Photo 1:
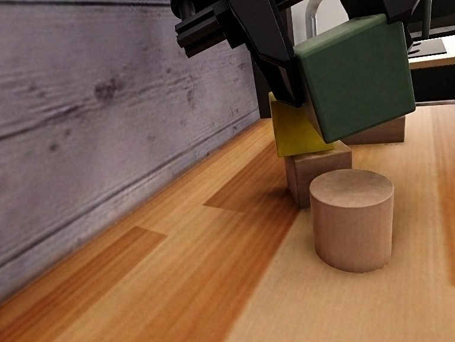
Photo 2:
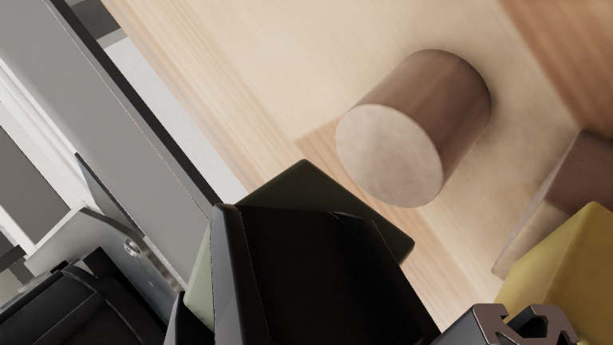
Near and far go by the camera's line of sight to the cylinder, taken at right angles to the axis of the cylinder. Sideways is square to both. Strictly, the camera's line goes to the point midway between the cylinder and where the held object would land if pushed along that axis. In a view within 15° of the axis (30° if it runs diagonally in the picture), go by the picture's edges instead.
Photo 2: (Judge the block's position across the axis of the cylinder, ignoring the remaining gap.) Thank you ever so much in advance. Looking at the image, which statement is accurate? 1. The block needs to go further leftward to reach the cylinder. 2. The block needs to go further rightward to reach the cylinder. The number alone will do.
1
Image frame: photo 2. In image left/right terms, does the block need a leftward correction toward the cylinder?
Yes
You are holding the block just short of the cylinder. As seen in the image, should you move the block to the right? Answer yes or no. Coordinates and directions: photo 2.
No
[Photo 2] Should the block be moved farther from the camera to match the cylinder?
No
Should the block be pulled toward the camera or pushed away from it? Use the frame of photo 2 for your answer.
pulled
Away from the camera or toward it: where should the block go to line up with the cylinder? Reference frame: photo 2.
Toward it
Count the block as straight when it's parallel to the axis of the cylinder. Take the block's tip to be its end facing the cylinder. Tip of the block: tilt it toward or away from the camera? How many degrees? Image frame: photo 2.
Toward, 12°
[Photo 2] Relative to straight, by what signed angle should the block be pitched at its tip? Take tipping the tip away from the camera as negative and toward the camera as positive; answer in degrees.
+12°
